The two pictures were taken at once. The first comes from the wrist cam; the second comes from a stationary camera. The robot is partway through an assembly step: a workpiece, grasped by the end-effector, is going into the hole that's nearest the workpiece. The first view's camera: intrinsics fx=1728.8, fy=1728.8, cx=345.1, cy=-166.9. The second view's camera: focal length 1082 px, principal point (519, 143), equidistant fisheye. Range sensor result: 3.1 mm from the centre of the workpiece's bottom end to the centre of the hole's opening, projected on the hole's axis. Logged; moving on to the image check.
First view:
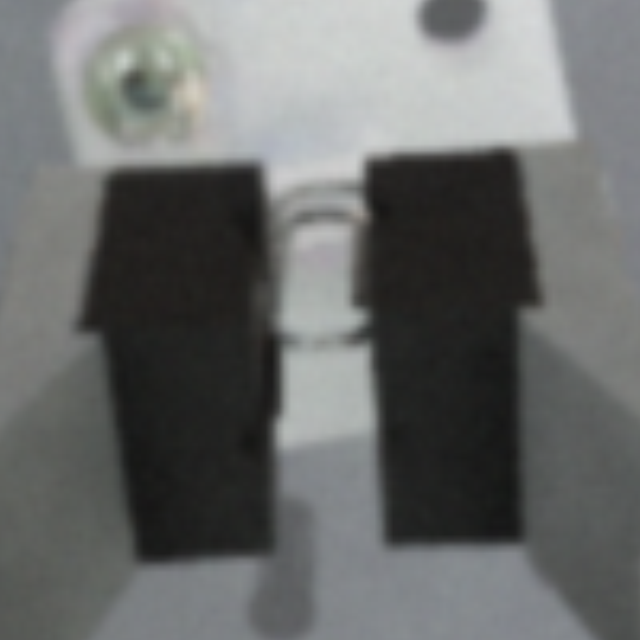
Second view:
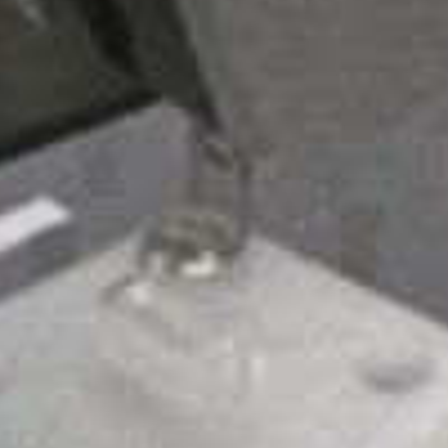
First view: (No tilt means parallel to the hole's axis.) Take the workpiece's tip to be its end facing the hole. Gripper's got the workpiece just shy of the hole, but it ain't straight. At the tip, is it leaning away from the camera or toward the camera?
Away

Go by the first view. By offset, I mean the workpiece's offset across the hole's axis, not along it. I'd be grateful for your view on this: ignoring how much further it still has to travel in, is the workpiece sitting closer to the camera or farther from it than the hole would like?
closer

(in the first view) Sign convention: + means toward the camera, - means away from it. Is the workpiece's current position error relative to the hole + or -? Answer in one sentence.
The error is +.

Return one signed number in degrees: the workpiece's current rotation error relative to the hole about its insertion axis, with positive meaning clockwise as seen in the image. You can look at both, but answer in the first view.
9

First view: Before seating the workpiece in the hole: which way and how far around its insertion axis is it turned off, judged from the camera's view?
clockwise 9°
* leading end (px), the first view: (328, 185)
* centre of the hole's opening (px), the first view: (331, 227)
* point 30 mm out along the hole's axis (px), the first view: (324, 407)
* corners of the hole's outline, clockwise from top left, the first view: (266, 226), (389, 201), (395, 229), (273, 254)
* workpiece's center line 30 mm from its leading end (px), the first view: (314, 319)
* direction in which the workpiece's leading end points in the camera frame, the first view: [0.02, -0.06, 1.00]
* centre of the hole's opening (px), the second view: (172, 308)
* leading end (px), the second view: (217, 257)
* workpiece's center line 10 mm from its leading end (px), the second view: (220, 140)
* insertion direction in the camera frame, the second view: [-0.09, 0.90, 0.42]
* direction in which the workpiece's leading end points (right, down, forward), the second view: [-0.14, 0.92, 0.36]
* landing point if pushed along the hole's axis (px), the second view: (219, 289)
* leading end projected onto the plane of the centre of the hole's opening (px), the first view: (328, 172)
